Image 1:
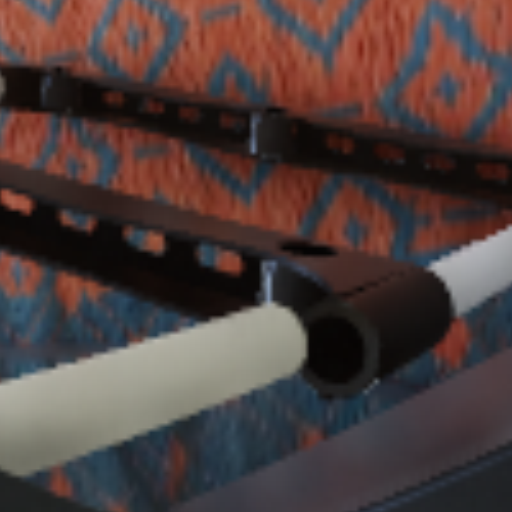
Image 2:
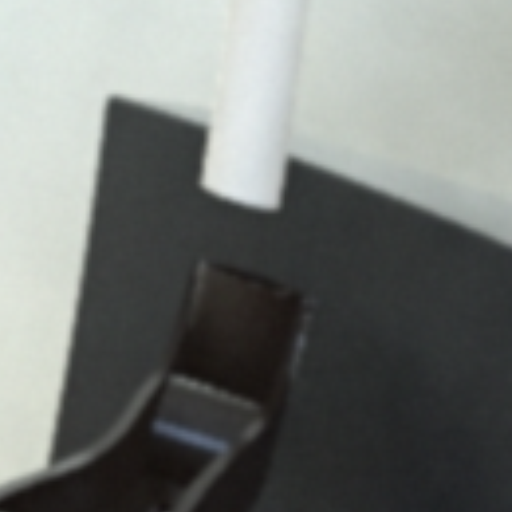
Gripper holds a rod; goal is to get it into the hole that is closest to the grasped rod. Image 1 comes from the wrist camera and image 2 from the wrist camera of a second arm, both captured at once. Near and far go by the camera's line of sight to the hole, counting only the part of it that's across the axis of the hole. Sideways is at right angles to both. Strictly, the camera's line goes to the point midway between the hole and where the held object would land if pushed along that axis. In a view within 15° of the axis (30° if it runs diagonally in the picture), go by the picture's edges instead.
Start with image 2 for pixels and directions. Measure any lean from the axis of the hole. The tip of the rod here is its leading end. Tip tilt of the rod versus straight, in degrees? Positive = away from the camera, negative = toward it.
+5°
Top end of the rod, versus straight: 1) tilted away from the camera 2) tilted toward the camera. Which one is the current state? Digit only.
2
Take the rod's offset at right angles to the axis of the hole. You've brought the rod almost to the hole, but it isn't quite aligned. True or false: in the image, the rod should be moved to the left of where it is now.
False
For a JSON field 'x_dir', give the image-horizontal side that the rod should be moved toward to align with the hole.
right
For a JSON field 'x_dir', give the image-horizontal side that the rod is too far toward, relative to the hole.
left
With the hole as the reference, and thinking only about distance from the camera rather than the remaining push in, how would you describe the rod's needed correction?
Further from the camera
